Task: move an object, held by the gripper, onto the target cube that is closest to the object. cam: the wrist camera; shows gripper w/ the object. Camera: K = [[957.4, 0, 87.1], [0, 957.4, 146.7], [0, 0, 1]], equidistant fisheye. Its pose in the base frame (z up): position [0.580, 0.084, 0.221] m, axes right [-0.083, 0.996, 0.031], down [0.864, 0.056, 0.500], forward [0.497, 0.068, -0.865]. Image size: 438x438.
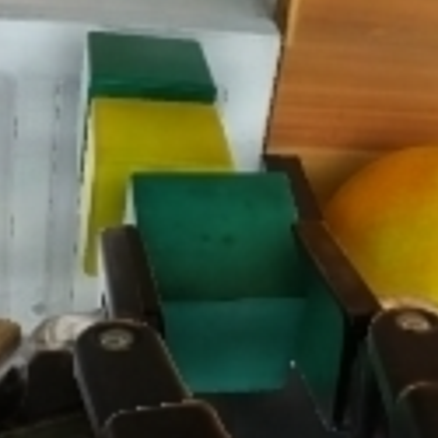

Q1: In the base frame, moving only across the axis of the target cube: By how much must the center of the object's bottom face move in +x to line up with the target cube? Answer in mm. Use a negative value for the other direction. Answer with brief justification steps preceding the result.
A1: Move right ≈ -8.0 mm, along [-0.29, 0.96, 0.00]
Move away from the camera ≈ 7.2 mm, along [0.96, 0.29, 0.00]
x: -8.0 × -0.29 + 7.2 × 0.96 = 9.2 mm
Final answer: 9.2
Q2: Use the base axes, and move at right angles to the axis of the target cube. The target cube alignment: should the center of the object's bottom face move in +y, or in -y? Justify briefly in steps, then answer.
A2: Move right ≈ -8.0 mm, along [-0.29, 0.96, 0.00]
Move away from the camera ≈ 7.2 mm, along [0.96, 0.29, 0.00]
y: -8.0 × 0.96 + 7.2 × 0.29 = -5.6 mm
Final answer: -y
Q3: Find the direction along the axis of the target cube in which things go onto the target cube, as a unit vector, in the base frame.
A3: [0.00, 0.00, -1.00]
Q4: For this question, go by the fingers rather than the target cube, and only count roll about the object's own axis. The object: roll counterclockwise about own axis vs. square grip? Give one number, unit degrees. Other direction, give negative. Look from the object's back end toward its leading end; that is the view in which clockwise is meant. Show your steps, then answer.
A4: Across its leading end, its midline runs from [123, 224] to [271, 223]
Square in the fingers, that would run from [123, 226] to [272, 221]
So it's rolled about 2° clockwise
Final answer: -2
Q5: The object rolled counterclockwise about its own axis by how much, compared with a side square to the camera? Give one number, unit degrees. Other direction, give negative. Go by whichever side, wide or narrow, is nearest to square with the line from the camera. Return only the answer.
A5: -14
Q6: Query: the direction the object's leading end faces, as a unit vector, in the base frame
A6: [-0.24, -0.04, -0.97]
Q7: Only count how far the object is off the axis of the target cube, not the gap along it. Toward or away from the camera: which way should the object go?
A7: Away from the camera
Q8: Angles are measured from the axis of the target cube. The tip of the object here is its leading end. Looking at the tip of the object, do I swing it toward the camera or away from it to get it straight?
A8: Away
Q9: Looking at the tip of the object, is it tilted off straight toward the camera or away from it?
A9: Toward
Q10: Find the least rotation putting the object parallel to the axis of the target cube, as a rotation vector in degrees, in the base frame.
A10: [2, -14, 0]
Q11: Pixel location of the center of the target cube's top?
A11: [158, 226]
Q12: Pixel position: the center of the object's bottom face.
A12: [198, 224]
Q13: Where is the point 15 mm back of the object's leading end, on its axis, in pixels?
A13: [209, 285]
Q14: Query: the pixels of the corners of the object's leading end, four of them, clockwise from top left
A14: [129, 170], [286, 170], [257, 270], [117, 272]
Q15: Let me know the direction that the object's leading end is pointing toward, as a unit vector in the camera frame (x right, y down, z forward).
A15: [-0.05, -0.69, 0.72]
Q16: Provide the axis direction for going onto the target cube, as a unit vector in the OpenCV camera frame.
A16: [-0.03, -0.50, 0.87]
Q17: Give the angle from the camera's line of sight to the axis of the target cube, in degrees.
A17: 35
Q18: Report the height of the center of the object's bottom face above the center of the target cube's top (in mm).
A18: 12.1
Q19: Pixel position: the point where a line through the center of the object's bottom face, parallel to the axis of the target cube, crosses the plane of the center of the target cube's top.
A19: [190, 190]
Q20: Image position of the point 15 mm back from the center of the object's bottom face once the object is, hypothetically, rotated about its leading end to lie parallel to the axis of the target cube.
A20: [209, 271]
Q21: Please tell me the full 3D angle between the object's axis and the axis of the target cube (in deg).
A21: 14
